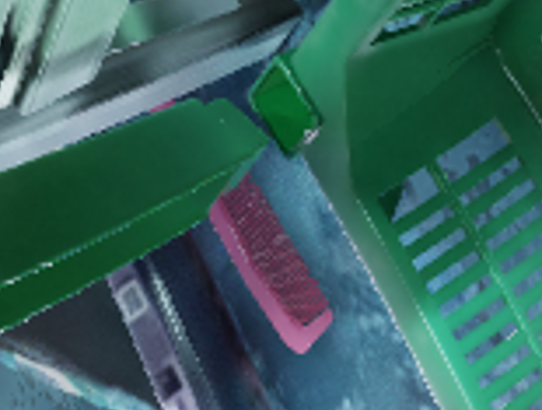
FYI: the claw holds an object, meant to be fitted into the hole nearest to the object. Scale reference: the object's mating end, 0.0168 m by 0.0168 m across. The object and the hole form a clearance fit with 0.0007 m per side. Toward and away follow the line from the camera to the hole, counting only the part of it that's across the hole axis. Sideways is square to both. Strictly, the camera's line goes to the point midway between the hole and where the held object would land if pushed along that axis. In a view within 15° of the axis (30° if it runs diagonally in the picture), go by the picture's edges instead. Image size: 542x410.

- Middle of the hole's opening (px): [281, 110]
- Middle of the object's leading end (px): [230, 142]
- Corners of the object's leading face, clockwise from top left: [224, 93], [273, 138], [235, 189], [188, 145]
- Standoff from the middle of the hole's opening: 1.85 cm
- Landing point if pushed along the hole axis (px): [284, 115]
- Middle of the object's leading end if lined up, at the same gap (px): [227, 136]

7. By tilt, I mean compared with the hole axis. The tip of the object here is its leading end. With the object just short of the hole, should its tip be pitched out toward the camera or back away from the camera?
Out toward the camera

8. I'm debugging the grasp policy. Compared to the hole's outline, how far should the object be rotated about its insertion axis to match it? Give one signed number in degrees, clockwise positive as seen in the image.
11°

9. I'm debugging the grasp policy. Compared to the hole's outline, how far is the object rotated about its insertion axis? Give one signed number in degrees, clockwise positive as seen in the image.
-11°

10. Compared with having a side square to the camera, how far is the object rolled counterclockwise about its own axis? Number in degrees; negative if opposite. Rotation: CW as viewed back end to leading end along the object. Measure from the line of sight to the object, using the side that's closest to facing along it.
25
